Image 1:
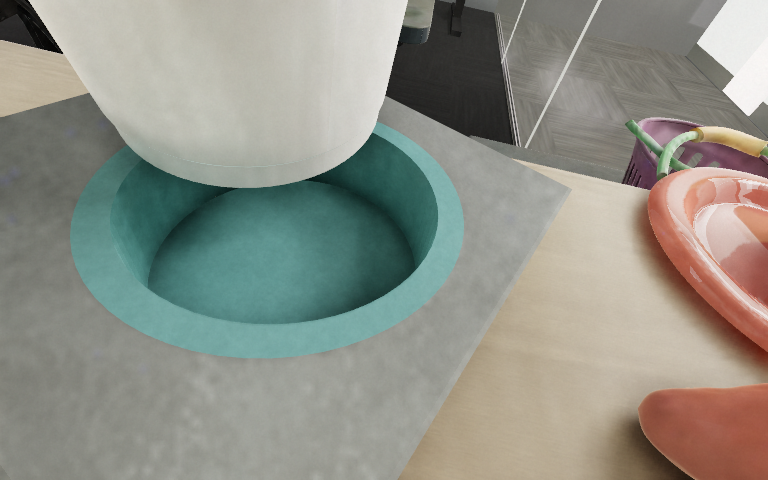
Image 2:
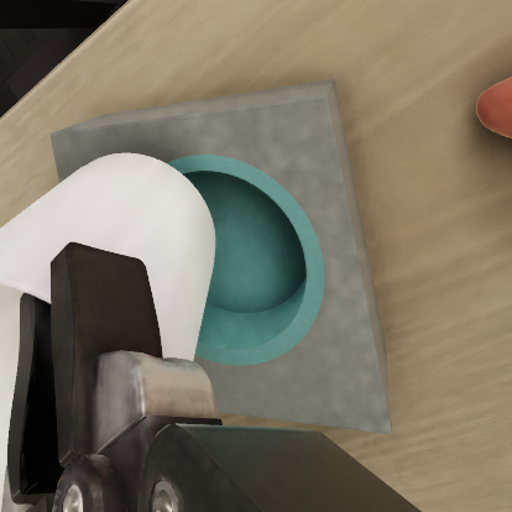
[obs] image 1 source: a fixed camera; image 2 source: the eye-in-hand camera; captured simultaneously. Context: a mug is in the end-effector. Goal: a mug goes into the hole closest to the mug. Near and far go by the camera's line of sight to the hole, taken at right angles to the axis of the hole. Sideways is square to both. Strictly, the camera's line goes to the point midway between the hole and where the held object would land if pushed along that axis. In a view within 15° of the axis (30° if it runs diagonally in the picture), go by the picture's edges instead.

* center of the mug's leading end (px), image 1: (255, 94)
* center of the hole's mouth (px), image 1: (290, 191)
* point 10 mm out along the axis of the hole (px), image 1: (288, 155)
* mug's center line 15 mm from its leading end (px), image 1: (247, 38)
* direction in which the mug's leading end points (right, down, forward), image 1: [-0.15, 0.54, 0.83]
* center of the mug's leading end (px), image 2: (135, 231)
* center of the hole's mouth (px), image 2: (213, 260)
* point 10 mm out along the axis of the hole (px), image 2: (205, 273)
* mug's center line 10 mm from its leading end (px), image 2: (126, 245)
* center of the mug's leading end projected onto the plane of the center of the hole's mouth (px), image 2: (142, 224)
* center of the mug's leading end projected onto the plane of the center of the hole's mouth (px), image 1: (257, 118)
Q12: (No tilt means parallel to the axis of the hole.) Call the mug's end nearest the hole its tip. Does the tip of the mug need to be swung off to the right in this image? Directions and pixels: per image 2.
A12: Yes.
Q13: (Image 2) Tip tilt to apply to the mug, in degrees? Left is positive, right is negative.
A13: -10°
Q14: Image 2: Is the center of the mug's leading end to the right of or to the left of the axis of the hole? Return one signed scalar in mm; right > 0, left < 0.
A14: -29.4
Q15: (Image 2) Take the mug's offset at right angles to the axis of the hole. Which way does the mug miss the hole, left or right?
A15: left
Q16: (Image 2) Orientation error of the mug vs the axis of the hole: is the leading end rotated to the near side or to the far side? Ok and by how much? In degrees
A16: 1 degree to the near side
